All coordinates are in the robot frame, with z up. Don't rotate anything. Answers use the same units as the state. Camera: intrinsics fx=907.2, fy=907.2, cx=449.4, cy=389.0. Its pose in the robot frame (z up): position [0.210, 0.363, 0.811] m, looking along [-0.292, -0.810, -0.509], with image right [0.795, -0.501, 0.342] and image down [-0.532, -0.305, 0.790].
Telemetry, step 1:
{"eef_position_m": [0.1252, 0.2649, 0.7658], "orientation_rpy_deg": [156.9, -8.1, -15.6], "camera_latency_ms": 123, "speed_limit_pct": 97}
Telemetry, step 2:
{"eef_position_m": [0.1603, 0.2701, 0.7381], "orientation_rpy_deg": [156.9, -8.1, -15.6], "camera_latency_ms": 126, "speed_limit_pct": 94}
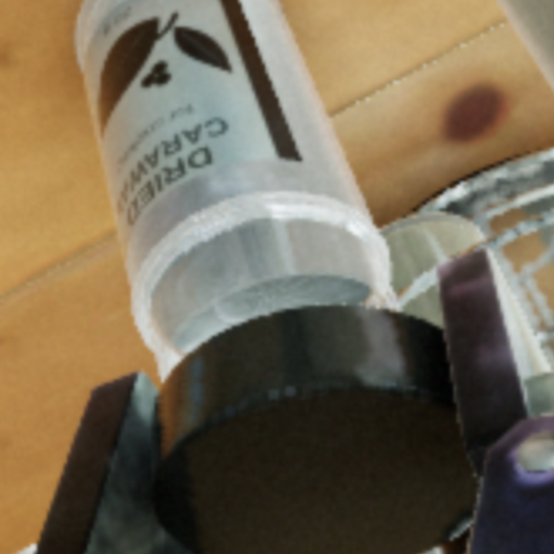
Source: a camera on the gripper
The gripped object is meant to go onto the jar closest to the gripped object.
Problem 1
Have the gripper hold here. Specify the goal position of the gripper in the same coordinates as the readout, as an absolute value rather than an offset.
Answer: [0.1603, 0.2701, 0.7381]
